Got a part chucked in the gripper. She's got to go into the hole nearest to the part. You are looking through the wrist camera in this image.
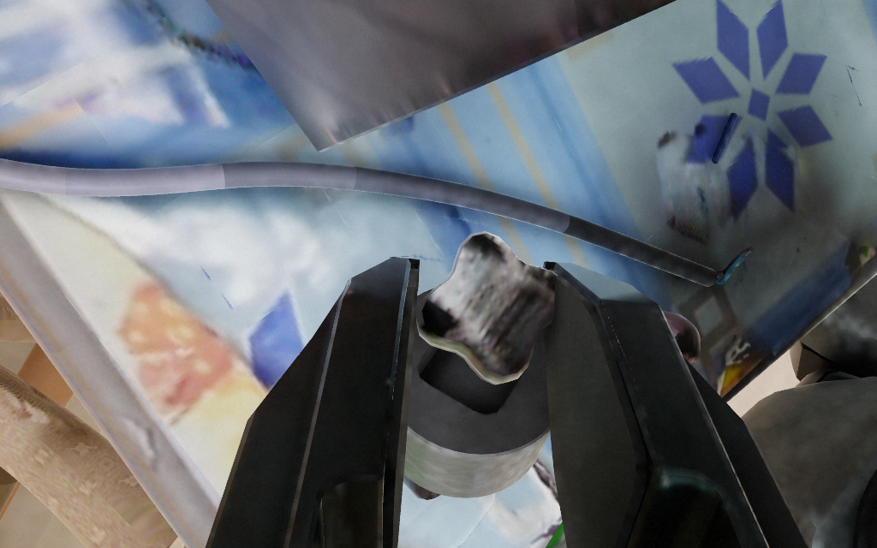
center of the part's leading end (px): (486, 315)
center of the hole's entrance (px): (474, 361)
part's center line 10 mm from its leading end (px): (493, 305)
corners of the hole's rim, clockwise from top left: (458, 306), (536, 350), (492, 422), (409, 373)
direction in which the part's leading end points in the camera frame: [-0.03, 0.20, 0.98]
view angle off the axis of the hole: 30 degrees
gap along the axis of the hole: 28.1 mm
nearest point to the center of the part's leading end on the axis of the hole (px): (495, 280)
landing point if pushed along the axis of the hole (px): (466, 392)

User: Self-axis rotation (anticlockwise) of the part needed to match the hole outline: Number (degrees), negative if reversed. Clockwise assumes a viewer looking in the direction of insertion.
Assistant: 1

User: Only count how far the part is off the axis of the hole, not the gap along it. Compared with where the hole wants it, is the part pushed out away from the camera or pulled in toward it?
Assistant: Pulled in

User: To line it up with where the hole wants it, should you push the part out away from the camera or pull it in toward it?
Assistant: Push out

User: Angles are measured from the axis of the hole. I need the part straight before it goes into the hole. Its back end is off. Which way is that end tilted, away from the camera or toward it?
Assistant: Toward the camera.

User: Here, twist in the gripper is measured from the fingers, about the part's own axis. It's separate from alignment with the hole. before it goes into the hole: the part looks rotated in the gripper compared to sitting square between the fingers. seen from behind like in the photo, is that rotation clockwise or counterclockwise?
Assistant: clockwise
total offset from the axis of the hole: 7.3 mm
